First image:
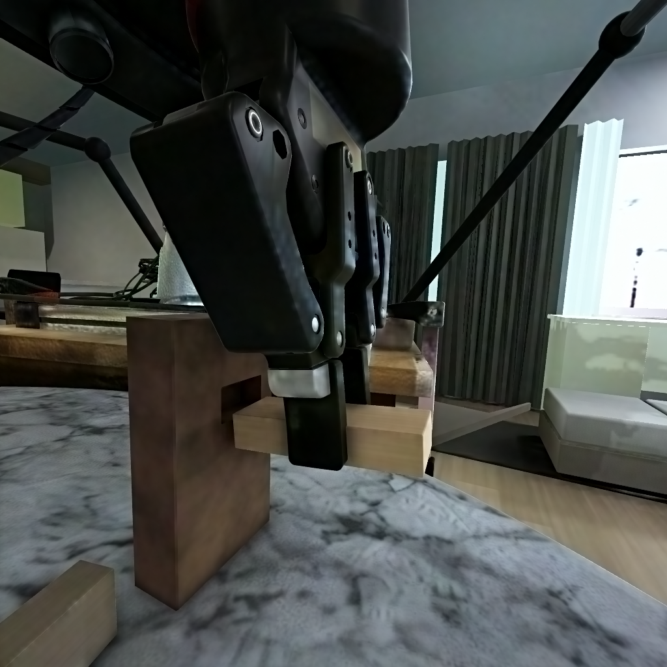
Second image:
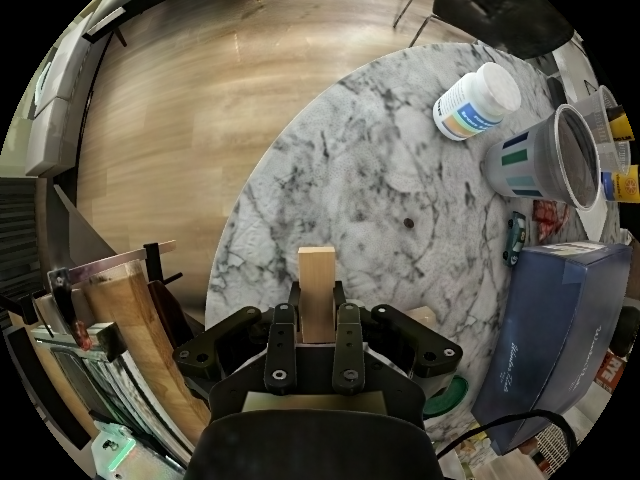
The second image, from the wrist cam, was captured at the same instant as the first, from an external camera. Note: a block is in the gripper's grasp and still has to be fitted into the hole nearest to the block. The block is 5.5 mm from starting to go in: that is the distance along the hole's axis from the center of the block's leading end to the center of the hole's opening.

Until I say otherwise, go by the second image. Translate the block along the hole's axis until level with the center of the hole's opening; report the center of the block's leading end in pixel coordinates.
(318, 343)
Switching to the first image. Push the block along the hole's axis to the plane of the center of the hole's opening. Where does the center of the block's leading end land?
(241, 417)
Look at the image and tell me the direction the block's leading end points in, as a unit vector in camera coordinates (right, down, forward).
[-0.92, 0.00, 0.38]
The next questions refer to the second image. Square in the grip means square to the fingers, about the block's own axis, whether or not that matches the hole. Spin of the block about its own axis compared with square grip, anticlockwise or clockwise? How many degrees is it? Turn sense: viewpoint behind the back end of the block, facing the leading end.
anticlockwise, 1.0 deg
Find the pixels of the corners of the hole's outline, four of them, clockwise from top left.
(302, 343), (334, 344), (335, 355), (300, 354)
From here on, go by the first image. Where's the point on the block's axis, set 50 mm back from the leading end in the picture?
(359, 433)
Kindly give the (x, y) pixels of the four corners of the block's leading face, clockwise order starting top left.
(231, 413), (266, 395), (268, 425), (234, 448)
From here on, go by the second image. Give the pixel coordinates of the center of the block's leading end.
(318, 337)
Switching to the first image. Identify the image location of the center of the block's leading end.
(251, 420)
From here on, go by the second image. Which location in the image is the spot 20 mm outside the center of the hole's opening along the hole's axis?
(318, 328)
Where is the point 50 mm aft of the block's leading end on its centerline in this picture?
(317, 282)
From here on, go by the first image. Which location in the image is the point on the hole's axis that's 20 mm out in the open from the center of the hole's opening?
(280, 405)
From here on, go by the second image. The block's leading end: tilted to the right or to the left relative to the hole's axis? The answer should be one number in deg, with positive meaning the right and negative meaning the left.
3.0
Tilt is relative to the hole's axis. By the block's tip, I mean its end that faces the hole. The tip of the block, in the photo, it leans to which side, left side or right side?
right
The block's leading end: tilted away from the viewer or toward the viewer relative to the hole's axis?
away
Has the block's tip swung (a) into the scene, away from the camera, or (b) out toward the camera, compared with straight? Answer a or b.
a
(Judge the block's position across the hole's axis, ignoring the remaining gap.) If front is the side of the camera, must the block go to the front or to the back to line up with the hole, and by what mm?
To the front, 9 mm.
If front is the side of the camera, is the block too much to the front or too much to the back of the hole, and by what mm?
Too much to the back, 9 mm.
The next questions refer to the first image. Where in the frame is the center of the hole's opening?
(242, 397)
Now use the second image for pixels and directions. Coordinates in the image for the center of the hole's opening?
(318, 349)
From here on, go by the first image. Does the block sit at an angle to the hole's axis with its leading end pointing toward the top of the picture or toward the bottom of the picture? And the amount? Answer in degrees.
down, 5.4 deg
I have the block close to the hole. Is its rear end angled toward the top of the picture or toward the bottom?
Top
